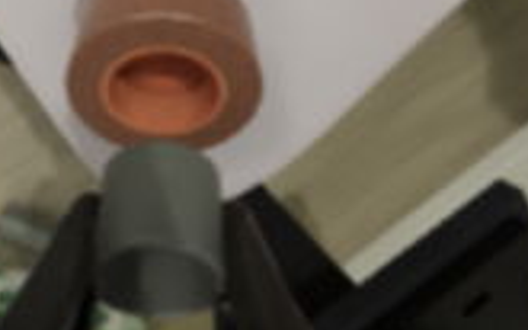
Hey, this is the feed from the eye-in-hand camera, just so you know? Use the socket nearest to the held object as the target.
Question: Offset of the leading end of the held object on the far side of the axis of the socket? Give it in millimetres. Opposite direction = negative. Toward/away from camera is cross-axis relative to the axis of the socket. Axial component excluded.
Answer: 0.0
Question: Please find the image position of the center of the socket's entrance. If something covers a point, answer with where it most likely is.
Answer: (163, 94)
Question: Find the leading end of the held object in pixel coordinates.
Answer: (161, 182)
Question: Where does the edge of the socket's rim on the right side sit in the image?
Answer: (220, 96)
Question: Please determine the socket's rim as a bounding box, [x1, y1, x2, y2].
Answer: [107, 51, 220, 131]
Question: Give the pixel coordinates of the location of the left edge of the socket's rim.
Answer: (107, 92)
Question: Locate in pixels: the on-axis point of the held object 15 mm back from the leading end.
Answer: (158, 247)
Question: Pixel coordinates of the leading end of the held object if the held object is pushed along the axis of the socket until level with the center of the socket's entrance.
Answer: (164, 94)
